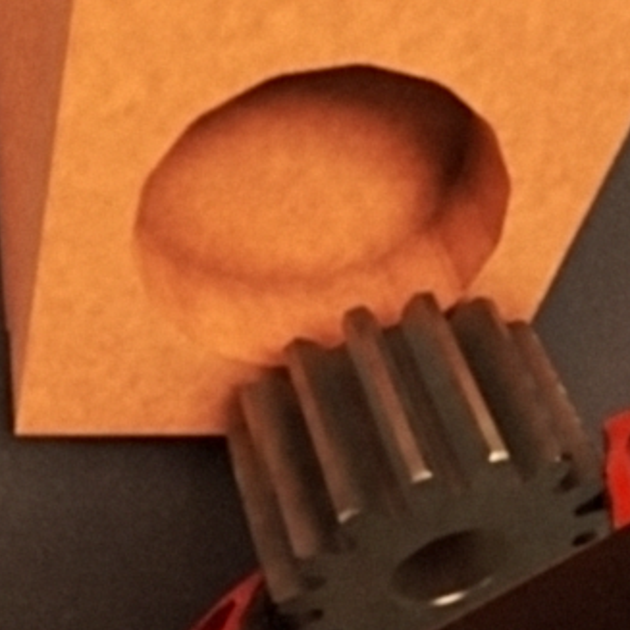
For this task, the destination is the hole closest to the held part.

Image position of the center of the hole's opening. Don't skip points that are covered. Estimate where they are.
[328, 231]
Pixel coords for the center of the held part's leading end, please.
[388, 406]
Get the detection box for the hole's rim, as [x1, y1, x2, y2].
[133, 64, 509, 364]
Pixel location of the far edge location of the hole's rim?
[369, 352]
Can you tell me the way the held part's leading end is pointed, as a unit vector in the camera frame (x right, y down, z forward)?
[-0.32, -0.72, 0.62]
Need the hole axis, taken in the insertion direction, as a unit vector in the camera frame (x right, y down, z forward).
[-0.27, -0.70, 0.66]
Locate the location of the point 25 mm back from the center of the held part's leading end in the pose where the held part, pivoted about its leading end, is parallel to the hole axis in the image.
[442, 565]
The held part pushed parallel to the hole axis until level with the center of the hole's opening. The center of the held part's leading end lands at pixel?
[383, 391]
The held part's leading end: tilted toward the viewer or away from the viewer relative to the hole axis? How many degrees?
toward, 3°
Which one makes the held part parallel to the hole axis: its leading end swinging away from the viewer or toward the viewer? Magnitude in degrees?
away, 3°
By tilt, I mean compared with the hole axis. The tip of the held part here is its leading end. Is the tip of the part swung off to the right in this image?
No.
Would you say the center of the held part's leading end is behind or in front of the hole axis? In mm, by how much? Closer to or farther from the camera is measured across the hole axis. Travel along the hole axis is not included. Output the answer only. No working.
behind, 30 mm
